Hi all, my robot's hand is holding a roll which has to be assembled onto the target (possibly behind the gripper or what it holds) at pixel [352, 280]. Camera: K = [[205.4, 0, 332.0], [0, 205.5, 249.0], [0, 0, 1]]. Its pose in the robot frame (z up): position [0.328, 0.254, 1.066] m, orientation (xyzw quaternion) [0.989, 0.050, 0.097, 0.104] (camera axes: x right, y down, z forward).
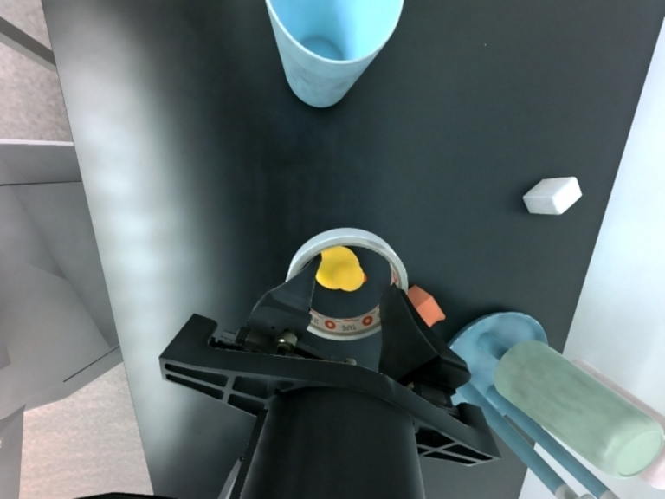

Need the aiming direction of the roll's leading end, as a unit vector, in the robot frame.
[0.11, 0.20, -0.97]

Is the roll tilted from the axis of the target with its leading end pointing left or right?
Right

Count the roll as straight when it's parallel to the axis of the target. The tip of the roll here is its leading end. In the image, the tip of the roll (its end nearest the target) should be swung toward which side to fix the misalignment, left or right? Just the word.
left

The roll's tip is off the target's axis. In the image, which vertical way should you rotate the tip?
Down

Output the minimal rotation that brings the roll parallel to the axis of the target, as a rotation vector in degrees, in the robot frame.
[-12, 6, 0]

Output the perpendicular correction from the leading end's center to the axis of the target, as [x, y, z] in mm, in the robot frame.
[12.5, -5.5, 0.0]

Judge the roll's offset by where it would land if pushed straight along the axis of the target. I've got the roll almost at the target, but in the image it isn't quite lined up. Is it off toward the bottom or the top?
top

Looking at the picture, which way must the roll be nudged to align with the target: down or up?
Down

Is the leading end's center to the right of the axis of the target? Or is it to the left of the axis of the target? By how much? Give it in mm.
Left, 12 mm

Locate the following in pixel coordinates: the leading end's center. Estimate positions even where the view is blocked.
(344, 281)

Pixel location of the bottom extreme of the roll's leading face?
(343, 324)

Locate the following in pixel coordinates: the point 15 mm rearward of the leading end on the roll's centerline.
(346, 292)

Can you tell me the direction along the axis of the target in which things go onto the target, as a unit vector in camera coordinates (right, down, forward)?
[-0.18, -0.22, 0.96]

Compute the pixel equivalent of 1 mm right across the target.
1.1

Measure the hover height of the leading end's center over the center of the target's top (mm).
17 mm

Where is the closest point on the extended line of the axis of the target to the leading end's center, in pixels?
(358, 288)
